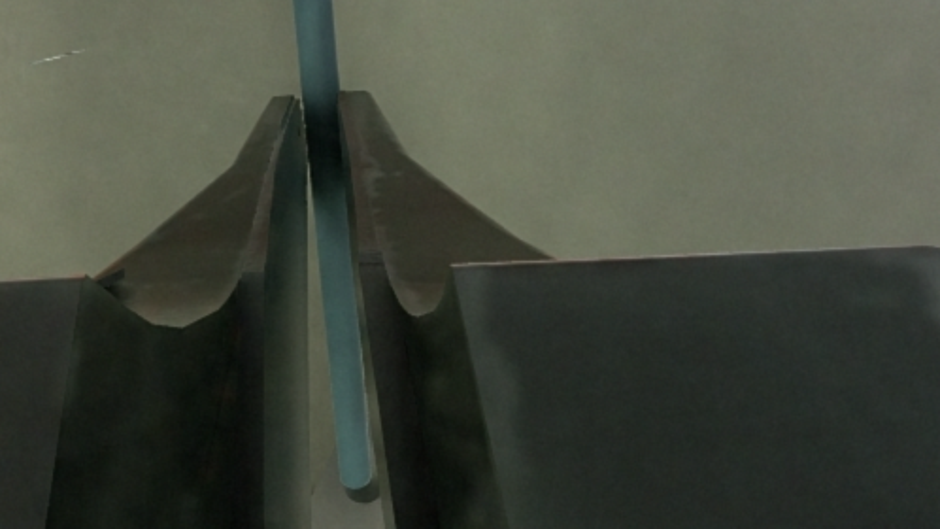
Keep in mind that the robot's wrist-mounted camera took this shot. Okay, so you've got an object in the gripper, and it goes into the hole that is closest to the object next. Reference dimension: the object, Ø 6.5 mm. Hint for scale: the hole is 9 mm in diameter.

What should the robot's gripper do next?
Swing the object's rear end 4° nearer to the camera, pivoting on its leading end. Move the object 2 mm to the right and 2 mm further from the camera. Then push it straight in.
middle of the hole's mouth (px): (364, 484)
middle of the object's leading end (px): (355, 478)
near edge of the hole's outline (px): (365, 503)
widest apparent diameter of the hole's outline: 42 px
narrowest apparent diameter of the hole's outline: 37 px
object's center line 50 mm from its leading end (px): (339, 300)
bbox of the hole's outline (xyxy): [343, 465, 385, 503]
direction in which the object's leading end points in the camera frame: [0.06, 0.85, 0.52]
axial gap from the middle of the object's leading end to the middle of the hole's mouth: 6 mm
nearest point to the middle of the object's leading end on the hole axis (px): (363, 467)
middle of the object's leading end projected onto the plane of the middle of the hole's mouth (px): (357, 494)
